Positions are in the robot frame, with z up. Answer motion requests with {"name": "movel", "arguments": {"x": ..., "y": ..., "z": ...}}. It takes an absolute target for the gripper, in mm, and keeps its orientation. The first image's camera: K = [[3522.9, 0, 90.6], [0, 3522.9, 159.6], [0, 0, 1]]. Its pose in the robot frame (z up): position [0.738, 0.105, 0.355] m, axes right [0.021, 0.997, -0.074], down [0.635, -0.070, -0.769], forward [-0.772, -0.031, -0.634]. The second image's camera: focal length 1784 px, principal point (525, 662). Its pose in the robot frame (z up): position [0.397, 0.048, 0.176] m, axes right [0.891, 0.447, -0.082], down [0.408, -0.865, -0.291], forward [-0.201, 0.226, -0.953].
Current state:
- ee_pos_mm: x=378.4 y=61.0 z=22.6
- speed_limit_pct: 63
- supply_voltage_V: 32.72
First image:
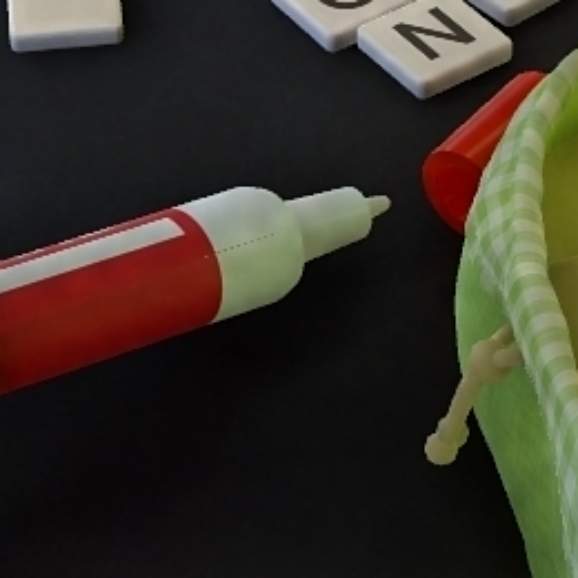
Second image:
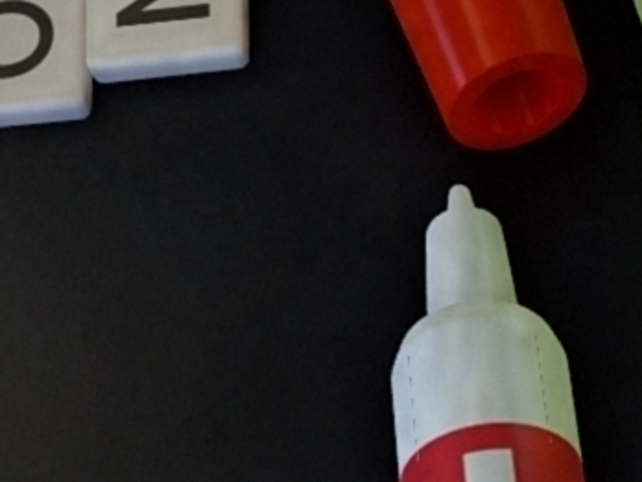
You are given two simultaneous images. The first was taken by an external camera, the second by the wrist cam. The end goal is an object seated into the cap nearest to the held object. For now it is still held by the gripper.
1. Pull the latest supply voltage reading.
32.72 V
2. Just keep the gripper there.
{"name": "movel", "arguments": {"x": 378.4, "y": 61.0, "z": 22.6}}
